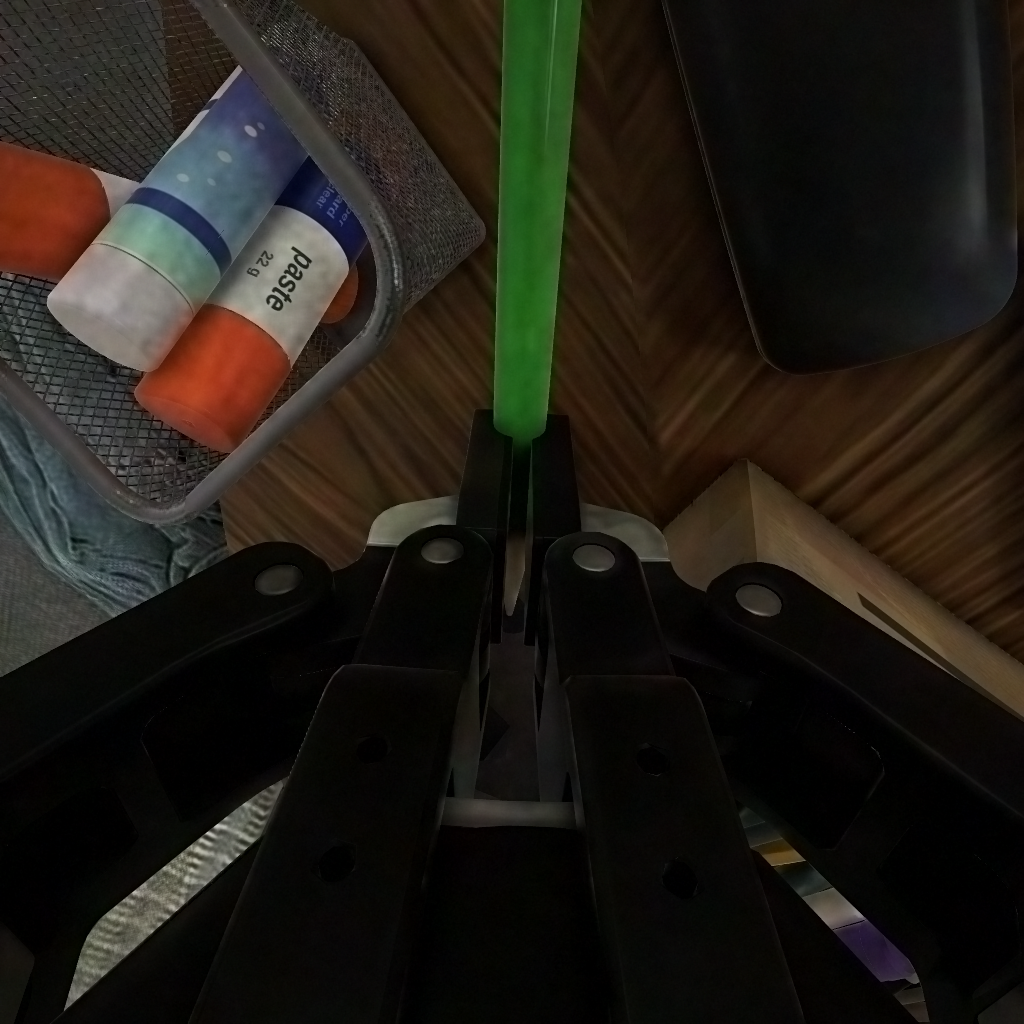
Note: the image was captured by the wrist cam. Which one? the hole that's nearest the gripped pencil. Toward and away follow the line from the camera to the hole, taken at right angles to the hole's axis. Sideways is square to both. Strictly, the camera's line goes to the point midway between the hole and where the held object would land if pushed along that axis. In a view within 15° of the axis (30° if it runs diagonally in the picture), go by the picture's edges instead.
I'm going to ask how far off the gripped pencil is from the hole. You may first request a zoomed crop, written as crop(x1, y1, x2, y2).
crop(440, 460, 680, 700)
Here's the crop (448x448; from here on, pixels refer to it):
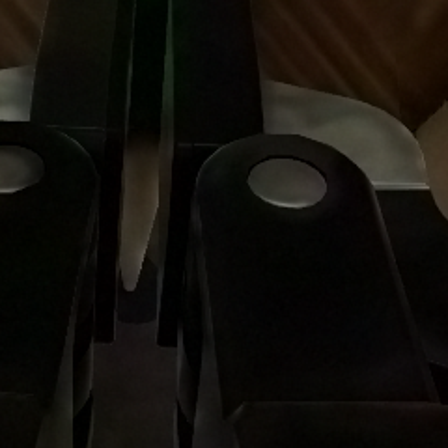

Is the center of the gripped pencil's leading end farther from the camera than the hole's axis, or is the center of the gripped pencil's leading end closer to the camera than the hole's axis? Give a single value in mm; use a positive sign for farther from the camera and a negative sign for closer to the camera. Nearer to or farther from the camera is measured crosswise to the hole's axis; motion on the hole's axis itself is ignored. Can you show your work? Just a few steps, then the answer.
Leading end at [129, 287], hole at [116, 277]
Gap along the axis ≈ 2.9 mm
Pushed straight in, it lands at [118, 303]
Its miss has a component of 20.1 px closer to the camera
Scale that way ≈ 5.64 px/mm
Offset = 20.1 / 5.64 = 3.6 mm
Final answer: -3.6

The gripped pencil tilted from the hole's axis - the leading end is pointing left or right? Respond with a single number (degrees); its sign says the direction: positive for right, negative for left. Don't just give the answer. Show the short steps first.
Leading end at [129, 287]
30 mm back along its center line: [141, 62]
If it were straight, that would be at [260, 89]
The difference has a component of 113.5 px left
At about 10.18 px/mm, that's 113.5 / 10.18 = 11.1 mm
Its rear end leans asin(11.1 / 30) = 22° that way, so its leading end points right
Final answer: 22
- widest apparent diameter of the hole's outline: 116 px
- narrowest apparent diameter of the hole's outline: 74 px
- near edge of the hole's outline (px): [94, 310]
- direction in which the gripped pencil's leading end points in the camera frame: [-0.04, 0.82, 0.57]
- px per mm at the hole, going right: 8.7
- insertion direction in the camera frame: [-0.43, 0.73, 0.52]
